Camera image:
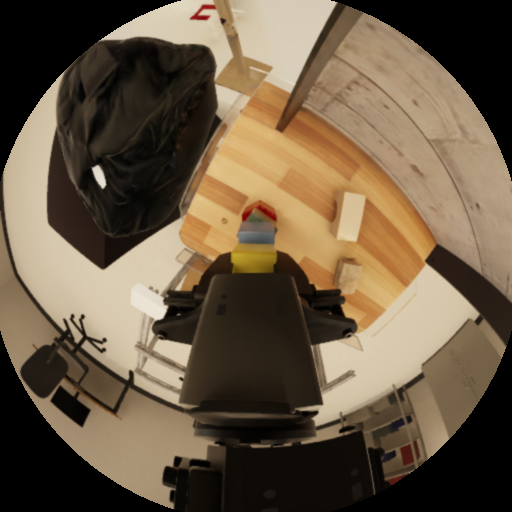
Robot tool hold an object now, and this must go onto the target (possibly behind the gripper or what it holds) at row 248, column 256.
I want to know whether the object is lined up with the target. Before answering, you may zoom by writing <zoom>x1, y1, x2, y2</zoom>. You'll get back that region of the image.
<zoom>190, 210, 290, 310</zoom>
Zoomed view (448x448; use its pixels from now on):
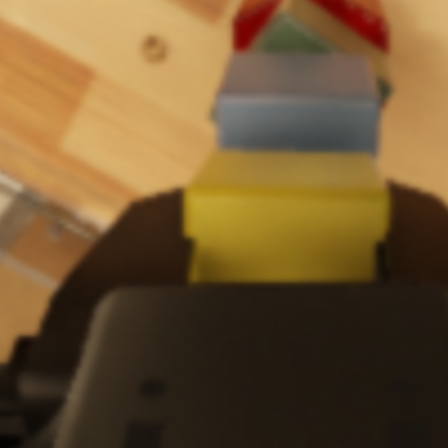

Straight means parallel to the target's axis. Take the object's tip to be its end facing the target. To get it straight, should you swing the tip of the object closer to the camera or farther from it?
closer

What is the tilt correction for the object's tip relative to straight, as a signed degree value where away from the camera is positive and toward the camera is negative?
-12°

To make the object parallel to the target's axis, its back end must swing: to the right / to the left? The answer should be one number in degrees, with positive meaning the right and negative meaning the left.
0

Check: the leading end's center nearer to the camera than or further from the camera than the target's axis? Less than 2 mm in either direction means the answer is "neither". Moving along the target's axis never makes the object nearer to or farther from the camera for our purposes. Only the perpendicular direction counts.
further

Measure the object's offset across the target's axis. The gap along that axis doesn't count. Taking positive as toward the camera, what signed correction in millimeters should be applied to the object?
+8 mm

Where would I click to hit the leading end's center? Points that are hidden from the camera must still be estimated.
(289, 232)

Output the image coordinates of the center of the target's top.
(296, 172)

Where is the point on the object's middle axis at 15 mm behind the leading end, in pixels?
(286, 259)

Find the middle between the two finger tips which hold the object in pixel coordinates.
(287, 244)

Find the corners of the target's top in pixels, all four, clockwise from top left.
(213, 93), (382, 97), (374, 247), (218, 241)

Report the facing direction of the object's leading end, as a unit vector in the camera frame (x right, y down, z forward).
[0.03, -0.24, 0.97]

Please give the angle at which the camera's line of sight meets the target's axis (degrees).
24

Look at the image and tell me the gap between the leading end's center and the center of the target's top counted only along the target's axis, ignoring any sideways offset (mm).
8

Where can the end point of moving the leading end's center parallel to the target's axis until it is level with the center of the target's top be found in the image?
(292, 213)

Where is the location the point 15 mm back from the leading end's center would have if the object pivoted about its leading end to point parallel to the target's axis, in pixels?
(282, 276)
